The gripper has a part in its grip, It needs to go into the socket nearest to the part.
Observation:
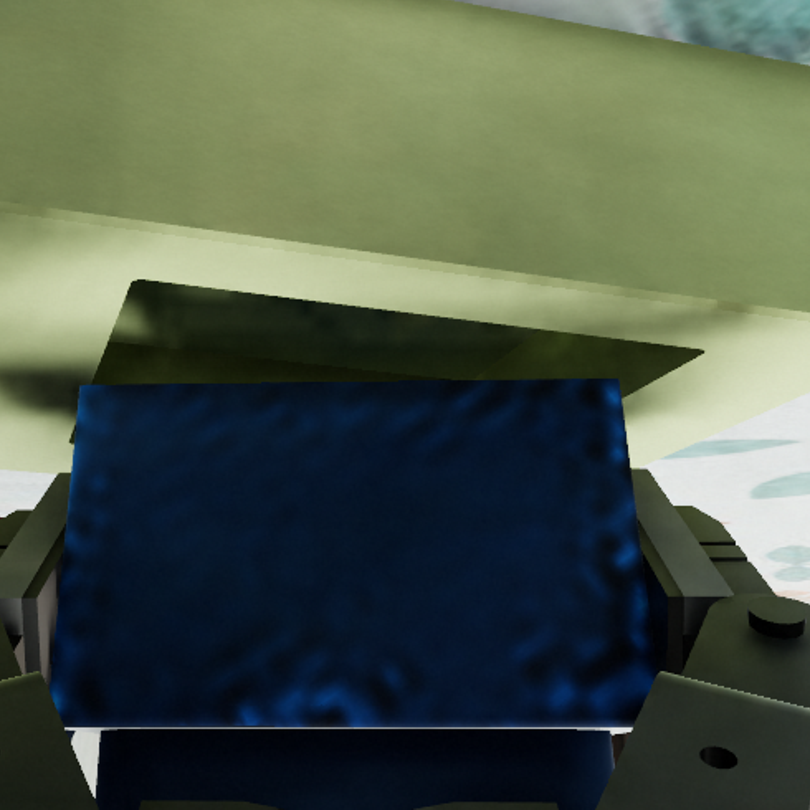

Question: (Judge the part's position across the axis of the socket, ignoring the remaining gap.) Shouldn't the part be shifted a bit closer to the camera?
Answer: Yes
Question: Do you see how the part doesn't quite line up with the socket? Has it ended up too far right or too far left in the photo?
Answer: It's ended up too far right.
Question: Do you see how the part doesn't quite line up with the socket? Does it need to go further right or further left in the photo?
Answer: It needs to go further left.
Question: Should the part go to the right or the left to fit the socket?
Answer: It should go to the left.
